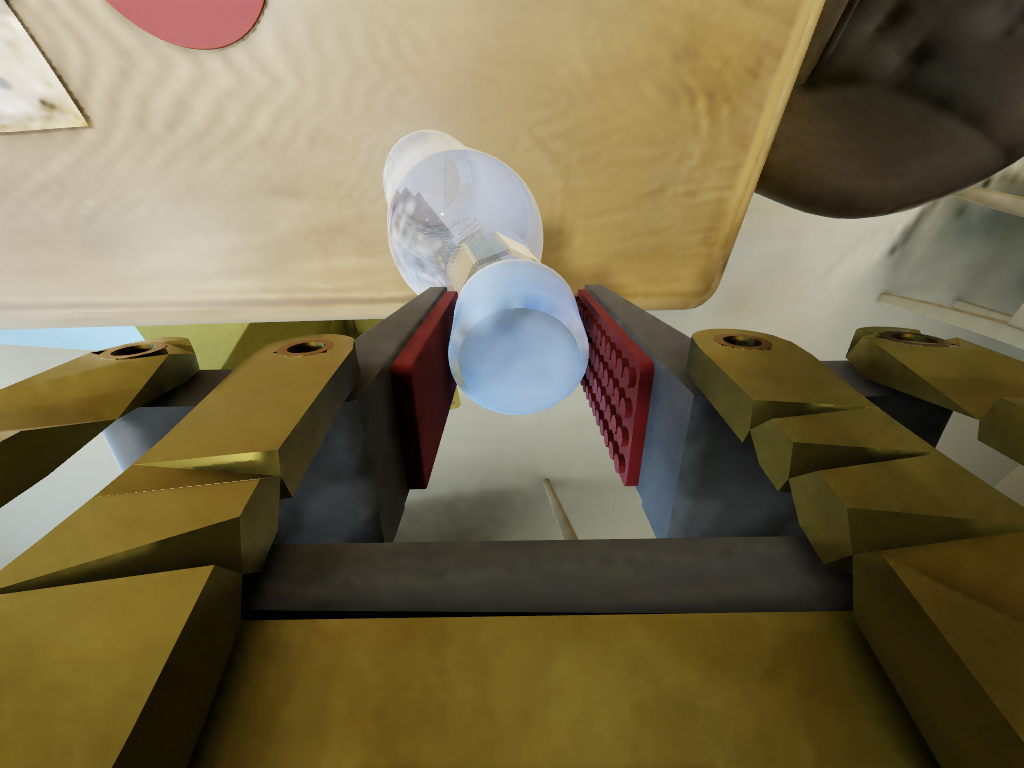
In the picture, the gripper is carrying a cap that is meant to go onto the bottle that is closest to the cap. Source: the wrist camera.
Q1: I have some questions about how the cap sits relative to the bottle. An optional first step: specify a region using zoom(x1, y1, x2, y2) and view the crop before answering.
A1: zoom(410, 200, 640, 430)
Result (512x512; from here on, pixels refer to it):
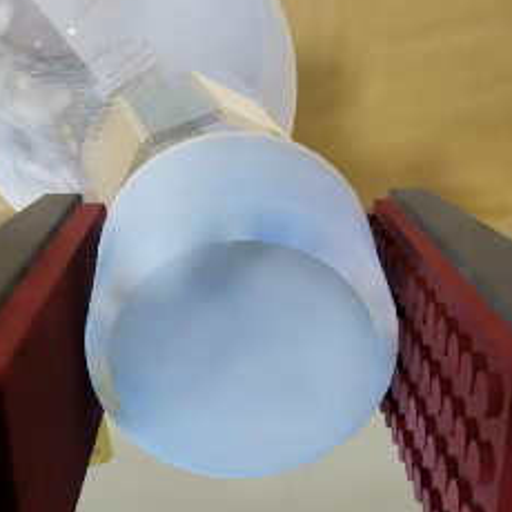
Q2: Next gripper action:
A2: Tilt the cap's rear end 13° right, pivoting on its leading end. Move the cap 1.8 mm toward the top of the picture. Then slide it straight on.
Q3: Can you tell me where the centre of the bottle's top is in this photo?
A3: [213, 215]
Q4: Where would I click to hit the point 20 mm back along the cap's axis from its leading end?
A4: [242, 351]
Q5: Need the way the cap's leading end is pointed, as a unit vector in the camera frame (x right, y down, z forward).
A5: [-0.02, -0.58, 0.81]
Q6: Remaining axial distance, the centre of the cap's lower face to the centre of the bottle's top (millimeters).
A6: 10.2 mm
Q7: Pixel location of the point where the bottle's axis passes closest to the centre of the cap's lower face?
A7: [234, 248]
